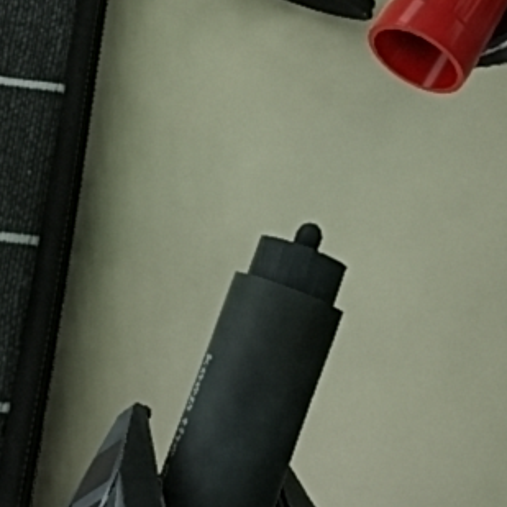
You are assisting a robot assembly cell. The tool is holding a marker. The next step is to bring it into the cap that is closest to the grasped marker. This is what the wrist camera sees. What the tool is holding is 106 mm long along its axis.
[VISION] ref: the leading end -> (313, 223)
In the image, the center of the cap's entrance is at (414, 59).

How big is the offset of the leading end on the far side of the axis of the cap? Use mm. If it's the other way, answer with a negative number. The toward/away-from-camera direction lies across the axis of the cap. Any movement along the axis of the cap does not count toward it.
-0.4
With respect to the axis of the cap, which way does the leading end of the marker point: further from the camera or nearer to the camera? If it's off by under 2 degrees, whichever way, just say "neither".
Nearer
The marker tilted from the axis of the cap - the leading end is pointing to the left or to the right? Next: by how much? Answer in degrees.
Left, 12 degrees
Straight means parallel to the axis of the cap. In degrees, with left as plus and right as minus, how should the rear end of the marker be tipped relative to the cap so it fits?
+12°
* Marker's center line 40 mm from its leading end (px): (228, 459)
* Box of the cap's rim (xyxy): [374, 28, 457, 89]
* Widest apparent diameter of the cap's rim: 94 px
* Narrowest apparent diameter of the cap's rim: 44 px
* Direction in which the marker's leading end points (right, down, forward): [0.35, -0.92, 0.19]
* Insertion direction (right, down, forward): [0.54, -0.81, 0.23]
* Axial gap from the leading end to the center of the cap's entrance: 35.4 mm
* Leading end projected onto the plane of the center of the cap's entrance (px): (416, 59)
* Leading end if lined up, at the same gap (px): (312, 222)
